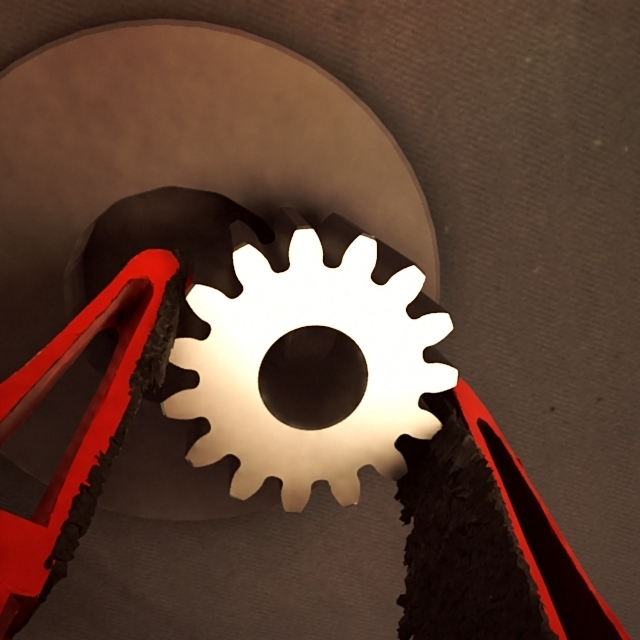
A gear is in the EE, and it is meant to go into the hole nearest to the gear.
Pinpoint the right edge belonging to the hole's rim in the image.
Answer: (298, 314)

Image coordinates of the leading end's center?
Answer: (293, 329)

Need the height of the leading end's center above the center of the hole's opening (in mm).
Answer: 12.6

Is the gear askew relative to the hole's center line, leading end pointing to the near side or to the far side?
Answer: far side

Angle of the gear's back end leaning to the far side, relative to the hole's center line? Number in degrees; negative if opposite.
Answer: -6

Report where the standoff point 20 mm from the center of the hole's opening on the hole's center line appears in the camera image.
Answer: (169, 343)

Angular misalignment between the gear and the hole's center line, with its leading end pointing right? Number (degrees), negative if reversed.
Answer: -3

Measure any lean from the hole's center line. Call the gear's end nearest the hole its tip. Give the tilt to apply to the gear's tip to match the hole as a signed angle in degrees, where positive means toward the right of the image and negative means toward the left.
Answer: +3°

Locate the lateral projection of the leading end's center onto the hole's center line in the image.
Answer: (175, 327)

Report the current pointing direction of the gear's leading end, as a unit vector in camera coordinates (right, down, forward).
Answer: [-0.14, -0.26, 0.96]

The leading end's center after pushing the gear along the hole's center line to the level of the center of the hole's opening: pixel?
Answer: (291, 305)

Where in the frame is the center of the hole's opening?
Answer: (182, 303)

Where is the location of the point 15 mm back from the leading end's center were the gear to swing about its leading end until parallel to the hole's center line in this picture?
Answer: (298, 364)
